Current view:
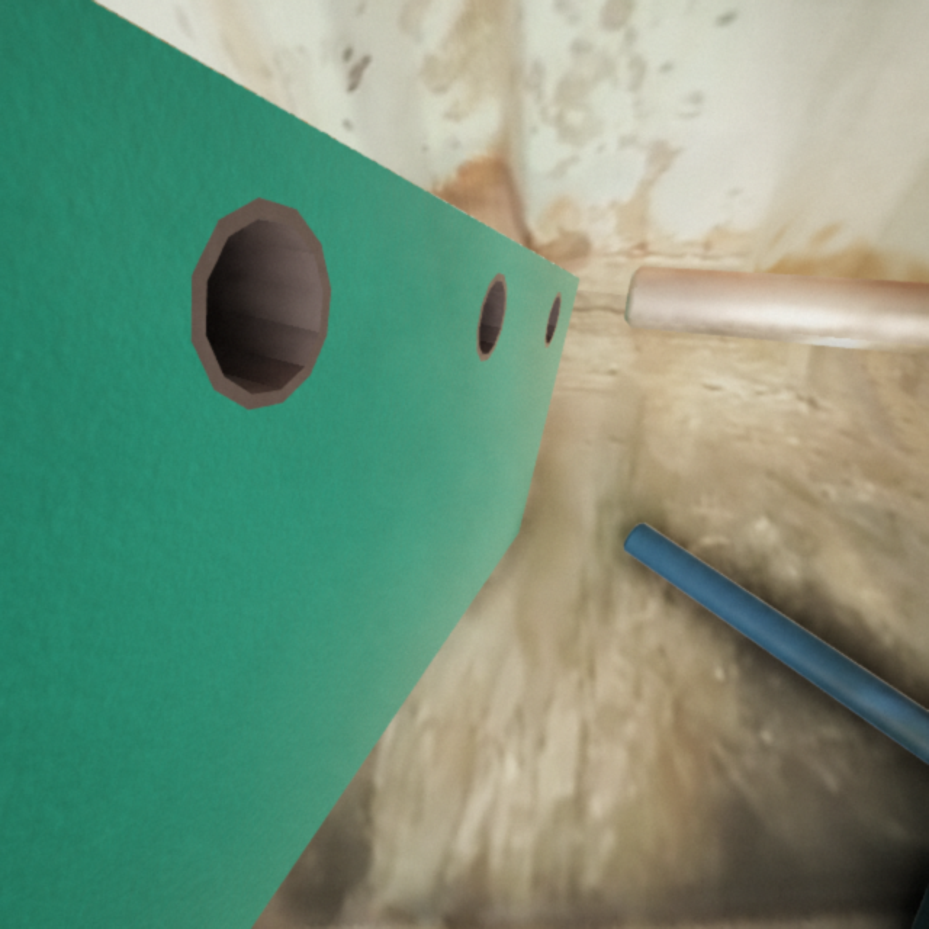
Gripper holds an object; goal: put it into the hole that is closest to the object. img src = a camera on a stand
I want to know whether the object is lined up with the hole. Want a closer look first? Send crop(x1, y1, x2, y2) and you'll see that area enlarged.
crop(349, 0, 929, 580)
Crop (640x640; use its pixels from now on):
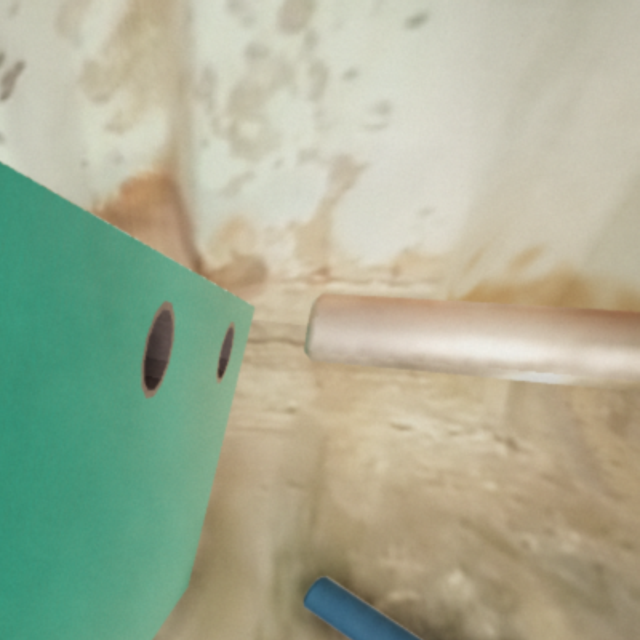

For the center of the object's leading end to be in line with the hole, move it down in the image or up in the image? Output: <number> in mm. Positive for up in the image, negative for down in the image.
-8.0

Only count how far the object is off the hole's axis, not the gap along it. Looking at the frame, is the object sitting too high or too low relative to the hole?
Too high

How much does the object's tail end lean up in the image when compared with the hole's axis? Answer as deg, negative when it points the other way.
6

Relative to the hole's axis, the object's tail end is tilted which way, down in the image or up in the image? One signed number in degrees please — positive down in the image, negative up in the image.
-6

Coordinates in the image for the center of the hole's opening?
[158, 351]

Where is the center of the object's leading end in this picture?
[308, 327]

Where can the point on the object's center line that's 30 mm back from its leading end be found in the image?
[533, 344]

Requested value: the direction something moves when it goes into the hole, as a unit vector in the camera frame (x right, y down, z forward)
[-0.92, -0.27, 0.27]

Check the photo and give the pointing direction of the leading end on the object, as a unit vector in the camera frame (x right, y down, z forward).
[-0.93, -0.18, 0.31]

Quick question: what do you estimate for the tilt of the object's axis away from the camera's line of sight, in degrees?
86°

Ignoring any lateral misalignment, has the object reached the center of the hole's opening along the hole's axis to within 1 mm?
no

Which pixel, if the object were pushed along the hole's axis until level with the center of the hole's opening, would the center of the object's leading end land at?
[169, 301]
